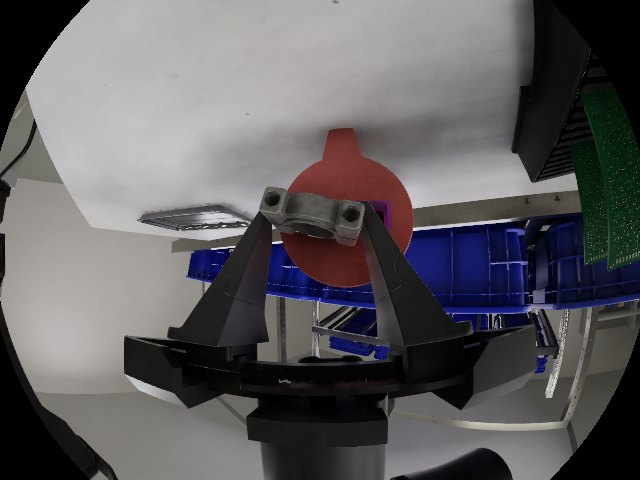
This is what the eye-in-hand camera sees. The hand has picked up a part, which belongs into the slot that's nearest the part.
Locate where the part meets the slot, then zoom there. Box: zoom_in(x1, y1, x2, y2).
zoom_in(190, 120, 420, 350)
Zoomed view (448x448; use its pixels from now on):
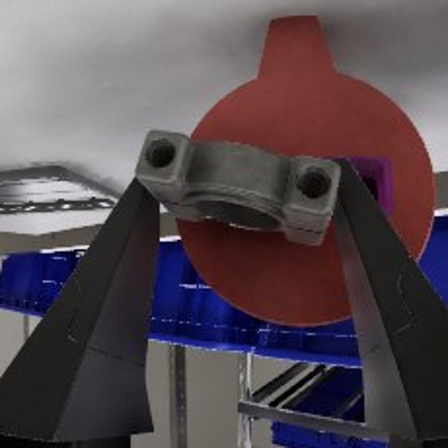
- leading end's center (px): (248, 212)
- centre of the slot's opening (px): (302, 189)
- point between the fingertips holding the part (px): (248, 168)
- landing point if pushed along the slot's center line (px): (249, 213)
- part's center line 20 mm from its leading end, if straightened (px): (234, 200)

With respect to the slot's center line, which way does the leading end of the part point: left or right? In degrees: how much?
6° left

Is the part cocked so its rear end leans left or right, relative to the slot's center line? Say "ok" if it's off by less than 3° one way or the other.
right

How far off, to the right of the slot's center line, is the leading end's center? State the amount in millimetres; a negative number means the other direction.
-17

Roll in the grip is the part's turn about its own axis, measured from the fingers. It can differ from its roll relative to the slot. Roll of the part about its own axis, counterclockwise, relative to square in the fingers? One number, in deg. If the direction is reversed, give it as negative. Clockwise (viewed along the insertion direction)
-15

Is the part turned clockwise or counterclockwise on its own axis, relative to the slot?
clockwise

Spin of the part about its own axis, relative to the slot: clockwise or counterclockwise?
clockwise

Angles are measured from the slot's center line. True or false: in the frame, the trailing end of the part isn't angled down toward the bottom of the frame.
True

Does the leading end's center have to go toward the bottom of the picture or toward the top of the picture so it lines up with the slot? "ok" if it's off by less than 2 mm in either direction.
up

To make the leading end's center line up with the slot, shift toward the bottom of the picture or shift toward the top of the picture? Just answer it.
up
